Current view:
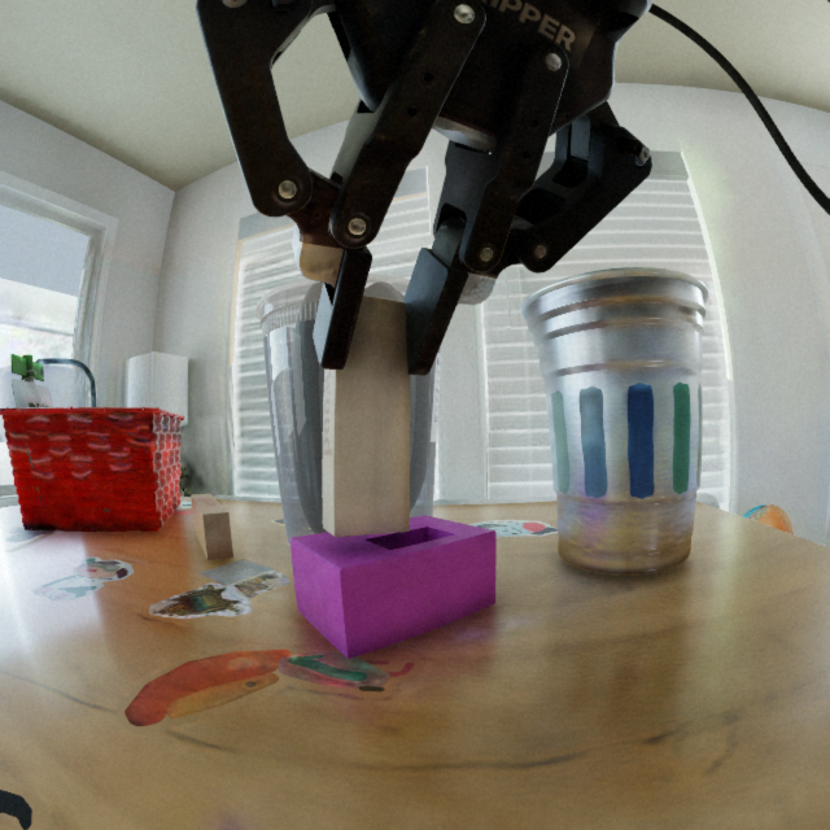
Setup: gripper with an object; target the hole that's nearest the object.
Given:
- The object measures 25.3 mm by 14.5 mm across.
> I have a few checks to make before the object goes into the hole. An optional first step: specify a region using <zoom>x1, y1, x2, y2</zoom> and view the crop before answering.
<zoom>150, 240, 580, 670</zoom>
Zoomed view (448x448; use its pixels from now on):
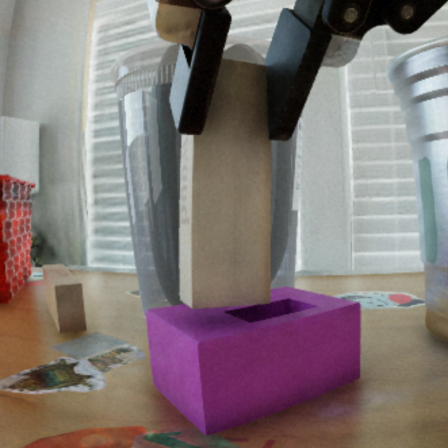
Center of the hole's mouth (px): [271, 309]
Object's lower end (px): [224, 302]
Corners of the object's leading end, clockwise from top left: [179, 300], [252, 296], [271, 303], [192, 309]
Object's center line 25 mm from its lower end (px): [224, 223]
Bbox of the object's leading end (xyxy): [179, 296, 271, 309]
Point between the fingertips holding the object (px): [228, 120]
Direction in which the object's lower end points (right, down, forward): [0.00, 1.00, -0.09]
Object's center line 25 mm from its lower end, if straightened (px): [220, 223]
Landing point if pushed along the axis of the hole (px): [225, 316]

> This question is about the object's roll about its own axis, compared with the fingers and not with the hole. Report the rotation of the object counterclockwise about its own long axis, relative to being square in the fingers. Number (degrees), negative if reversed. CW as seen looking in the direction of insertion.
+1

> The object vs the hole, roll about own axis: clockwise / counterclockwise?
Clockwise

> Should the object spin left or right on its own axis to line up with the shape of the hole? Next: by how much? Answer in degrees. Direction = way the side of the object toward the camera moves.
Right, 9 deg

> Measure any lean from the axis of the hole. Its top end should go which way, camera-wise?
Toward the camera.

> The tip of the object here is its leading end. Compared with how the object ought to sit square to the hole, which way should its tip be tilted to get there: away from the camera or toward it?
Away from the camera

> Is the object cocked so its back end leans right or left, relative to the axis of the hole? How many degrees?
Right, 2 deg

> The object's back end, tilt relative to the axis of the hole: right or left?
Right

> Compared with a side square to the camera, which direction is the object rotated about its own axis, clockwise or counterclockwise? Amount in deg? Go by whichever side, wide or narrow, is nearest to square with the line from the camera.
Counterclockwise, 20 deg

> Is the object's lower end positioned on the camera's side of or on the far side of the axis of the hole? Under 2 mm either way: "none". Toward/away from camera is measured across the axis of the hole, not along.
Camera's side

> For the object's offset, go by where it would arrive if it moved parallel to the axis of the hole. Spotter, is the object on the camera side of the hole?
Yes
